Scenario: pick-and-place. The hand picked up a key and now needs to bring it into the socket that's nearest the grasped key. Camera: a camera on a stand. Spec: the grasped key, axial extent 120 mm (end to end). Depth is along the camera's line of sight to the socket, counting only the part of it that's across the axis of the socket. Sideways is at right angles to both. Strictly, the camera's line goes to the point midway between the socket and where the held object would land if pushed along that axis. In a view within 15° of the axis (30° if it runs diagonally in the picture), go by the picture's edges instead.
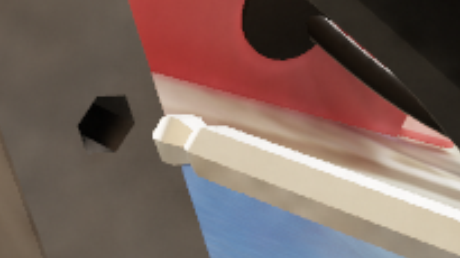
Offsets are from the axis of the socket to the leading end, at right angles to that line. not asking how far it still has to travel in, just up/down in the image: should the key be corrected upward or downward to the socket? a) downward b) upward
a

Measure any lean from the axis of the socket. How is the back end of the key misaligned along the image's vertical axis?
Tilted up

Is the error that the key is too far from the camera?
No

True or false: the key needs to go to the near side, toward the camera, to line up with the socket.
False

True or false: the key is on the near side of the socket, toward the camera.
True

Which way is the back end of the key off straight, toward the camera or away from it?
Toward the camera, by 3°.
